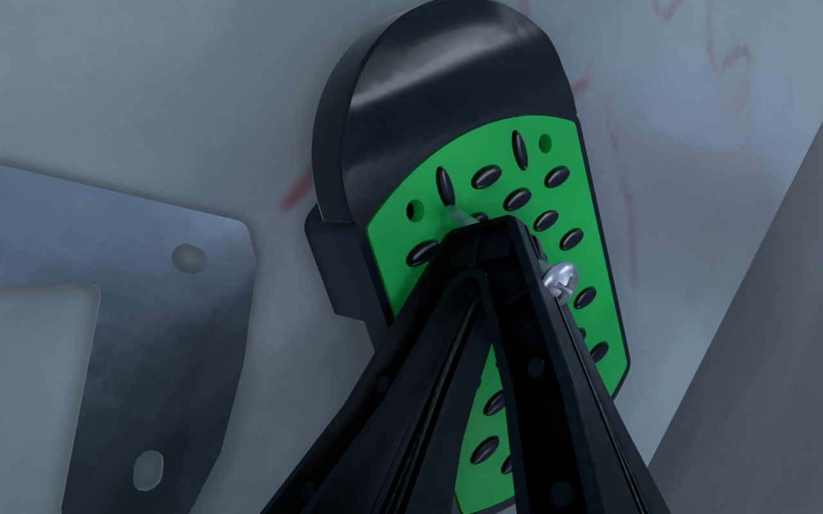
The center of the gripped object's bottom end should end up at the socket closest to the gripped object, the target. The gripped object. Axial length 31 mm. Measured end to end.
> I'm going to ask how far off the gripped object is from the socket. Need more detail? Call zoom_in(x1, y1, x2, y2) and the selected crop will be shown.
zoom_in(400, 180, 500, 280)
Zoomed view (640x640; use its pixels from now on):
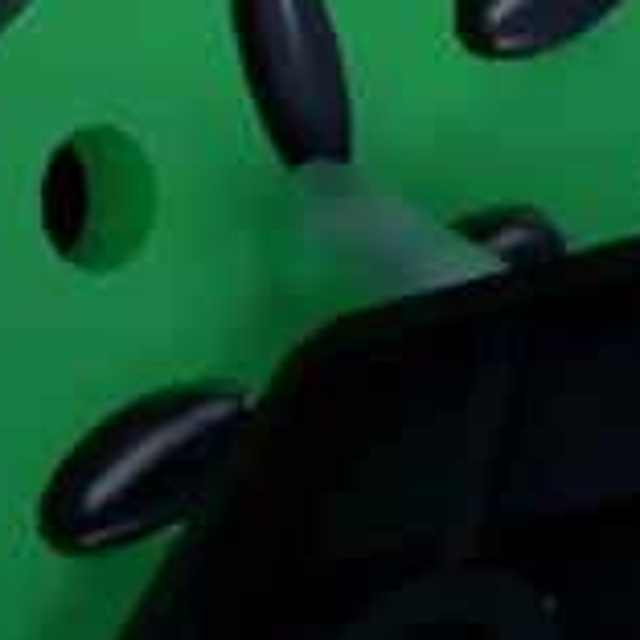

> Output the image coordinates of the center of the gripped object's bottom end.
(308, 220)

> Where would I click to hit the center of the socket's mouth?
(99, 200)

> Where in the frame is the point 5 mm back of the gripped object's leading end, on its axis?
(408, 285)

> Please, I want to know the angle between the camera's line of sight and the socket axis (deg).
38.5°

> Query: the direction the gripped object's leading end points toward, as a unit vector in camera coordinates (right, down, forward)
[-0.53, -0.42, 0.74]

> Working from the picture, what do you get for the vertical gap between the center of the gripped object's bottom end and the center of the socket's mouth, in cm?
0.26 cm

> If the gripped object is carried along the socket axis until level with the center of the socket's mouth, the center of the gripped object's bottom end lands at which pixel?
(249, 218)

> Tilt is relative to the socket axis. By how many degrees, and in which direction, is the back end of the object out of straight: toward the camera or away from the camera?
3.3°, toward the camera

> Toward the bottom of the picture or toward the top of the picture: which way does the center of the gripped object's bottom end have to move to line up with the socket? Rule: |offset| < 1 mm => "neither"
neither

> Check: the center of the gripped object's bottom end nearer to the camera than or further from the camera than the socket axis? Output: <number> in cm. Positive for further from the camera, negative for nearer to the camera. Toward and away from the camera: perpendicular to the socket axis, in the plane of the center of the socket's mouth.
+0.57

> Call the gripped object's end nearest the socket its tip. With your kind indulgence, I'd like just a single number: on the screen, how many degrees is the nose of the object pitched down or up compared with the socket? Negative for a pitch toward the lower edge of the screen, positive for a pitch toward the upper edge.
+20.4°

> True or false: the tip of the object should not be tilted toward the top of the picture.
True
